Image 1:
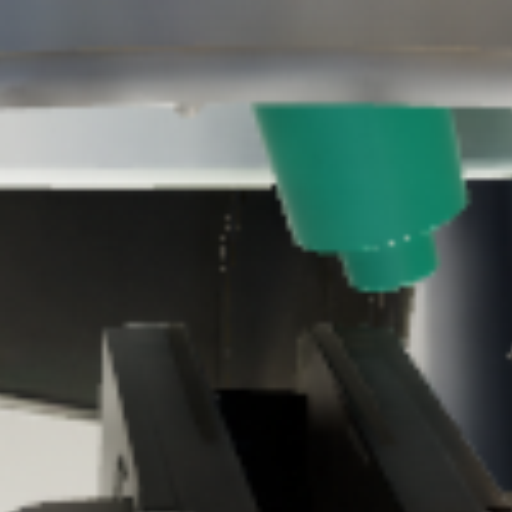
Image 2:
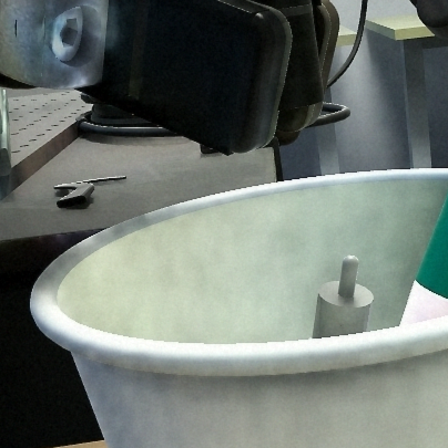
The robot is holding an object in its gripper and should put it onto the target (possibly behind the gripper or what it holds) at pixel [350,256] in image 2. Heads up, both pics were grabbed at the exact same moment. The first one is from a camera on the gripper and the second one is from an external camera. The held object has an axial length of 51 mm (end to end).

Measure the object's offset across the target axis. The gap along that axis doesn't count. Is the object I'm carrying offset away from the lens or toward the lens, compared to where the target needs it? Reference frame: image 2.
It's offset away from the lens.

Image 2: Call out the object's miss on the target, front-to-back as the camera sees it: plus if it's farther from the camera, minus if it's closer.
+6.8 mm

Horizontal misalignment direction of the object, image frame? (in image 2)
left
